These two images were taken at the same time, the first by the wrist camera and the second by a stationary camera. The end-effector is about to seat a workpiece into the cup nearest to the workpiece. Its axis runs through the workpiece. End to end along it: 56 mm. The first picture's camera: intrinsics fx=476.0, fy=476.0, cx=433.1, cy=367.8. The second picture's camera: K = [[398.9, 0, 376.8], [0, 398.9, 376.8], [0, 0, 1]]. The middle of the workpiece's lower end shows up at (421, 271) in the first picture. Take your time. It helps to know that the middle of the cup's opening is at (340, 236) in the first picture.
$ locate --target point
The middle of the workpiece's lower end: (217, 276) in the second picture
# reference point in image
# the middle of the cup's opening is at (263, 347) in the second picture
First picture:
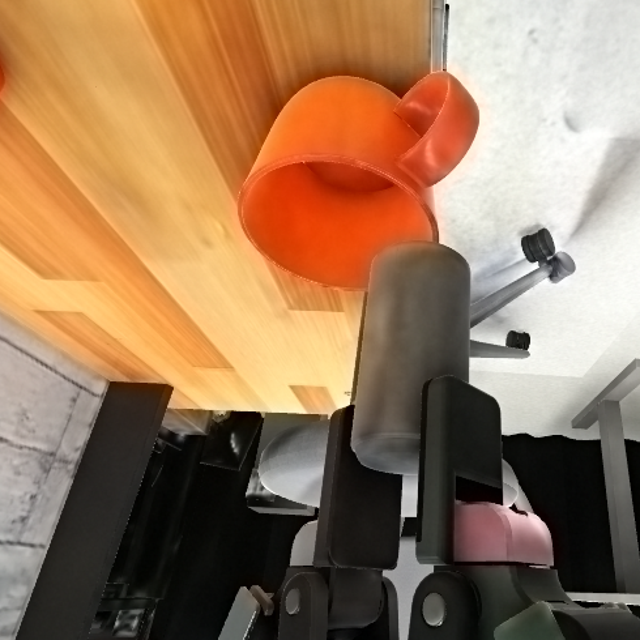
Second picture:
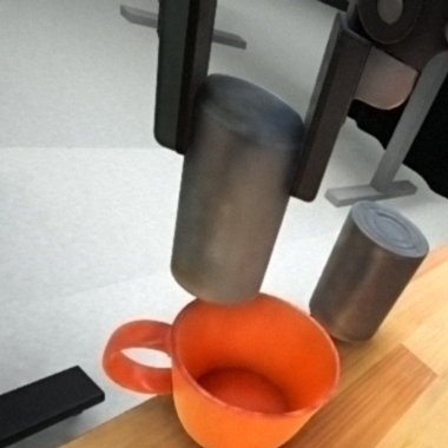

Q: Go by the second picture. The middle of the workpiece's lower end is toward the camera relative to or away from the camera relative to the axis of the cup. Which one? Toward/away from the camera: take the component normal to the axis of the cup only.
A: Away
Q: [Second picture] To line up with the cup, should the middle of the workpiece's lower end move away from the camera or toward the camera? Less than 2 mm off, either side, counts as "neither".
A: Toward
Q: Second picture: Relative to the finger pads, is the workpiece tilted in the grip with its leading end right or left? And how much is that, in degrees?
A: 1° left
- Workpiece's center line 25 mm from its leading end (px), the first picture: (415, 350)
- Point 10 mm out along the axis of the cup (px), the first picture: (336, 264)
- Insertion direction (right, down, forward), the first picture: [0.04, -0.91, 0.42]
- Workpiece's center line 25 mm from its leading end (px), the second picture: (232, 210)
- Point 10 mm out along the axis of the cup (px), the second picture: (270, 327)
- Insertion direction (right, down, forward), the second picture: [-0.44, 0.60, 0.67]
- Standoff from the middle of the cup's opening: 12.3 mm
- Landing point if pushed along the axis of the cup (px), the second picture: (211, 303)
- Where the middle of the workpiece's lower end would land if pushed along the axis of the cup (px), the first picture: (423, 237)
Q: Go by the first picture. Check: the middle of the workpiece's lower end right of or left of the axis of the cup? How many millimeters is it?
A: 23.9 mm right
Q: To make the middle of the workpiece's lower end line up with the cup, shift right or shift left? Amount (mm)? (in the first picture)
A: 23.9 mm left
